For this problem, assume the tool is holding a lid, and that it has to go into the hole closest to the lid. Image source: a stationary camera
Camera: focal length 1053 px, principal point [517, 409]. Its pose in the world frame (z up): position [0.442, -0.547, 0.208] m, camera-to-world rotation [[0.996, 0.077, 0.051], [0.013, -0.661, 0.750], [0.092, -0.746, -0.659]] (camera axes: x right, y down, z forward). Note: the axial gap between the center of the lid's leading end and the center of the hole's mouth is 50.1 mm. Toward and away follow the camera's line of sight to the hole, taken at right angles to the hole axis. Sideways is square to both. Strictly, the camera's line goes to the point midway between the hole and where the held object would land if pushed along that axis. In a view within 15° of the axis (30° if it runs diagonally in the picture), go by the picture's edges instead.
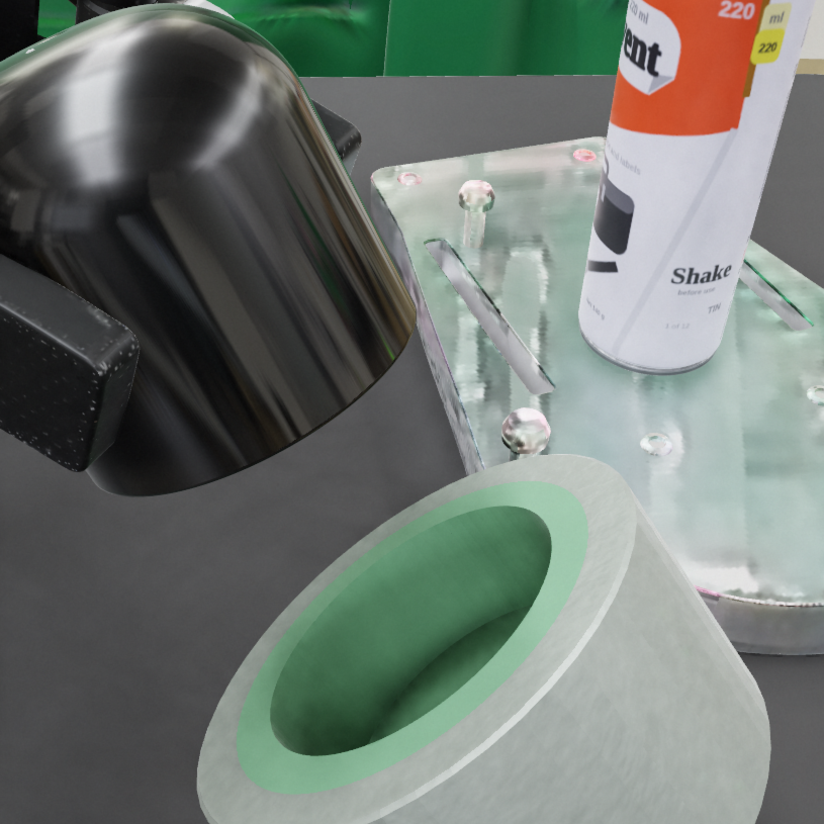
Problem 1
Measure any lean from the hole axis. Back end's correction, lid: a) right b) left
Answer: b

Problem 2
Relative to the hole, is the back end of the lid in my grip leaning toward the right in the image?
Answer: Yes

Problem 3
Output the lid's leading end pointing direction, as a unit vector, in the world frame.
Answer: [0.45, -0.15, -0.88]

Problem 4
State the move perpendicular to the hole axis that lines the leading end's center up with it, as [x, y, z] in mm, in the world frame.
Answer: [-5.2, 2.8, -4.9]

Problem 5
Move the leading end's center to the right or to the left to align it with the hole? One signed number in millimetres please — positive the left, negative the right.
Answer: 4.2

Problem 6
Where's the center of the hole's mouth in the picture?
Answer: [408, 618]

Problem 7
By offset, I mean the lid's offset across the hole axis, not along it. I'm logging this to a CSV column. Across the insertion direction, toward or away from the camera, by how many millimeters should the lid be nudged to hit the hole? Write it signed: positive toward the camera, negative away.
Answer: -6.4

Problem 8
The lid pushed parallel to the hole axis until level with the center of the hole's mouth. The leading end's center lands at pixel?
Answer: [438, 616]

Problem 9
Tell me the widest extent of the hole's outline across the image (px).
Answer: 345 px

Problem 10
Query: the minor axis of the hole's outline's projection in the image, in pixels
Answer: 151 px

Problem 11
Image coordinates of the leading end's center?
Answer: [254, 380]

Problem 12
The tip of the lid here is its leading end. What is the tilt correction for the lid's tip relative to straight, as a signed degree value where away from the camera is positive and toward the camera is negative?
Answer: -10°

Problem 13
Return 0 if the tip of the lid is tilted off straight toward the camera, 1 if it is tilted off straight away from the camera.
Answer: 1

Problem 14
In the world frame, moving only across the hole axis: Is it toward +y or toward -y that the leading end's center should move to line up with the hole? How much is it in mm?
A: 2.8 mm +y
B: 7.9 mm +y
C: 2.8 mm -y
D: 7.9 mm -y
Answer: A

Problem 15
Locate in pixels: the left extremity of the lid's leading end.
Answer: [91, 476]

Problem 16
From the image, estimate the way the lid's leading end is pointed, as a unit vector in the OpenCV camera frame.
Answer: [0.36, 0.79, 0.49]

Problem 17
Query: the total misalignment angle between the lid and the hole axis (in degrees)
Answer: 12°

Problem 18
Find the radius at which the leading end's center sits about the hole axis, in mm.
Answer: 7.7 mm
